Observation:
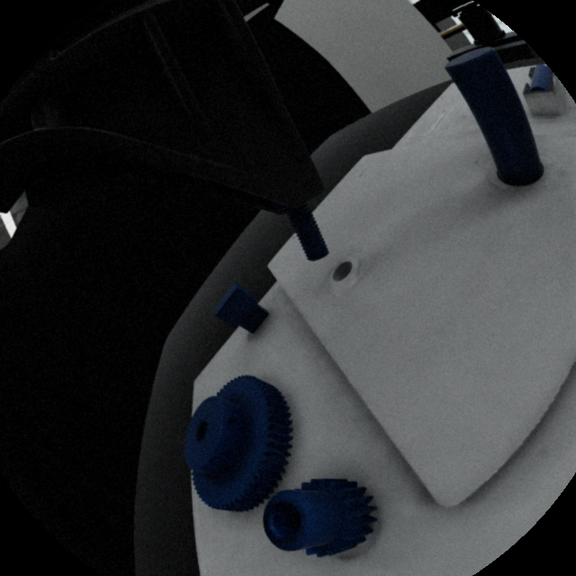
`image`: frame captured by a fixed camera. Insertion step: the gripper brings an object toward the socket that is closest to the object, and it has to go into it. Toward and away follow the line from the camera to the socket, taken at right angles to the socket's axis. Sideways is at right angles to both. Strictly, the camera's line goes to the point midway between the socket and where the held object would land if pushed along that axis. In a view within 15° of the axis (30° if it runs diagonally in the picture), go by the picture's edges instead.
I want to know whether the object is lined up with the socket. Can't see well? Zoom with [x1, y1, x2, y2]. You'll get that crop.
[260, 180, 390, 310]
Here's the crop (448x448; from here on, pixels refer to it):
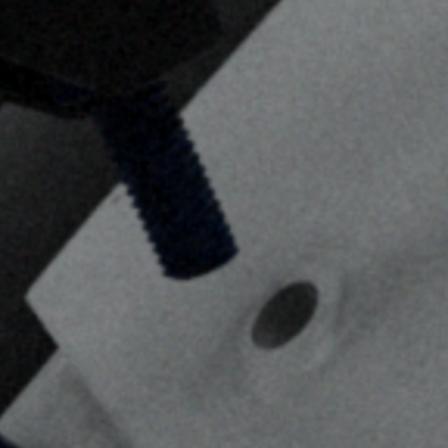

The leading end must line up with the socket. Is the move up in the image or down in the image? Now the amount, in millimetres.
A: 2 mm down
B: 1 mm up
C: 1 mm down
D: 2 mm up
D

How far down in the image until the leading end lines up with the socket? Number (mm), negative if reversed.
-2

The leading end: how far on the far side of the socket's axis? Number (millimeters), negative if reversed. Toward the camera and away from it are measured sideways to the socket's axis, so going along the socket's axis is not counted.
0

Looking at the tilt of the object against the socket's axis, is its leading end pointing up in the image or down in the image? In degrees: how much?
down, 22°

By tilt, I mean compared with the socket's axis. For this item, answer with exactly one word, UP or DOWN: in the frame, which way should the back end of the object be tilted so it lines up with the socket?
DOWN
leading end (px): [201, 263]
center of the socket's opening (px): [283, 314]
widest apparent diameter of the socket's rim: 83 px
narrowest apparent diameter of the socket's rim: 44 px
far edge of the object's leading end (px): [191, 254]
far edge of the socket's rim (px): [267, 300]
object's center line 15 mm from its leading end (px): [141, 127]
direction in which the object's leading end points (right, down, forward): [0.42, 0.83, 0.37]
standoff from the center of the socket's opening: 11 mm
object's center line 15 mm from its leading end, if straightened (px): [95, 165]
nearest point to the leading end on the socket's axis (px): [216, 249]
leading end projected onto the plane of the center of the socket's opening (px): [269, 327]
